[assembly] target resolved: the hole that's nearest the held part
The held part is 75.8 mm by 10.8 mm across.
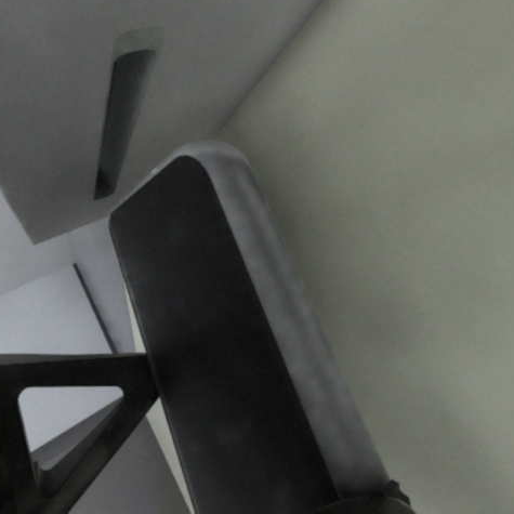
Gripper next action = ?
Tilt the held part's tail end 10° to the right and 6° nearer to the camera, pivoting on its leading end. Turn it 6° anticlockwise, as seen from its tail end. Shift the held part 0.0040 m to the left and 0.0029 m nearer to the camera. Then push it straight in.

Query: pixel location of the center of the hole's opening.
(114, 152)

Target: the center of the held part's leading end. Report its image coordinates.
(144, 183)

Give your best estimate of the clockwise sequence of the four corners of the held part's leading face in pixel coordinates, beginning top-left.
(106, 209), (181, 138), (215, 133), (126, 205)

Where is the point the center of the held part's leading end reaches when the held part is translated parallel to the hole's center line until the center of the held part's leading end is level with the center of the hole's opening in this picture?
(125, 150)

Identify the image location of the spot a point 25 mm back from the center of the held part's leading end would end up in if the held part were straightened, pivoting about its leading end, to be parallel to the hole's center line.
(180, 248)

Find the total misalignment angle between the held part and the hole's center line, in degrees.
12
